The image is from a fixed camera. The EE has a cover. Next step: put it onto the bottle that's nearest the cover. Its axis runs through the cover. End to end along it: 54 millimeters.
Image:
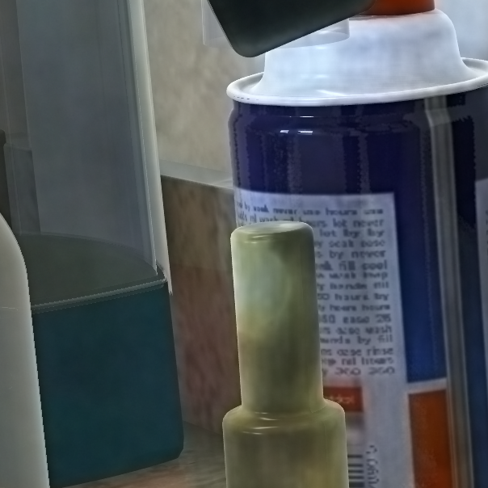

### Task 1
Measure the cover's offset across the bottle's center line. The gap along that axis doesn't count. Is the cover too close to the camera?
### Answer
No.
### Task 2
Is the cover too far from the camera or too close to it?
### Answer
Too far from the camera, by 3.3 mm.
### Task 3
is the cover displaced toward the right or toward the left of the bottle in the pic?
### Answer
toward the right
